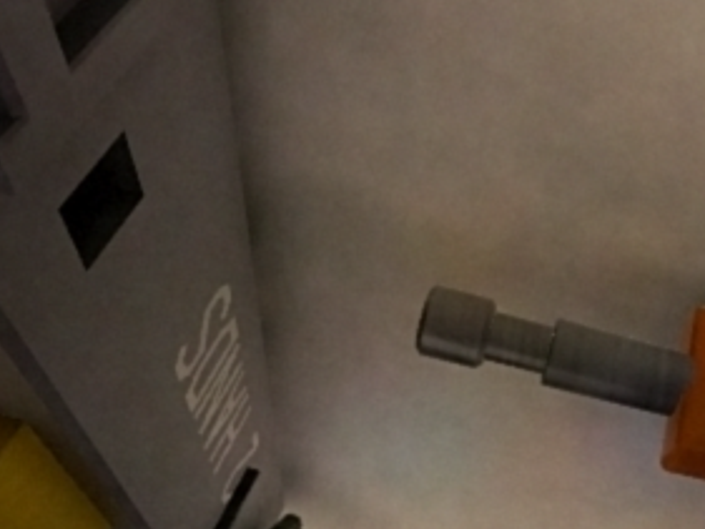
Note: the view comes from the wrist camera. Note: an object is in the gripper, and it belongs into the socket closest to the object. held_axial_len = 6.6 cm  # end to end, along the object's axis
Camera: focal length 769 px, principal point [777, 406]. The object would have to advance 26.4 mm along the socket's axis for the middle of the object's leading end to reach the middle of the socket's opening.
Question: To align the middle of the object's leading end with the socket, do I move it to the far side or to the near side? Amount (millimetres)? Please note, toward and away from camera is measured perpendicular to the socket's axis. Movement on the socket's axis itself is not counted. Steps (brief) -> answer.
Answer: Leading end at [424, 317], socket at [104, 202]
Gap along the axis ≈ 26.4 mm
Pushed straight in, it lands at [138, 214]
Its miss has a component of 36.1 px to the far side
Scale that way ≈ 5.2 px/mm
Offset = 36.1 / 5.2 = 6.9 mm
=> 6.9 mm to the near side

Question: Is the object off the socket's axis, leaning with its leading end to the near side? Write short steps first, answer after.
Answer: If it were straight, the object would be seen about 86° from end-on
It's seen about 83° from end-on
Its rear end leans 86 - 83 = 3° to the near side, so its leading end points to the far side
=> no

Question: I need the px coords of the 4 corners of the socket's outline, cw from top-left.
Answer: [122, 128], [143, 195], [86, 272], [57, 209]

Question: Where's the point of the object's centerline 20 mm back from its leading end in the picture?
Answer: [607, 366]

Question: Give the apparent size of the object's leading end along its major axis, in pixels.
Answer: 74

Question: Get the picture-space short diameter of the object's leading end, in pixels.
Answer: 10

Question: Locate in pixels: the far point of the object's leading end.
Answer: [428, 319]

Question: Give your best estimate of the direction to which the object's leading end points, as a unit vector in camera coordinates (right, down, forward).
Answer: [-0.92, -0.24, -0.32]

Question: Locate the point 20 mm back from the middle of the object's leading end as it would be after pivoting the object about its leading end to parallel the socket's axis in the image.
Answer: [601, 381]

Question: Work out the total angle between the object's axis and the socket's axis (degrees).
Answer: 6
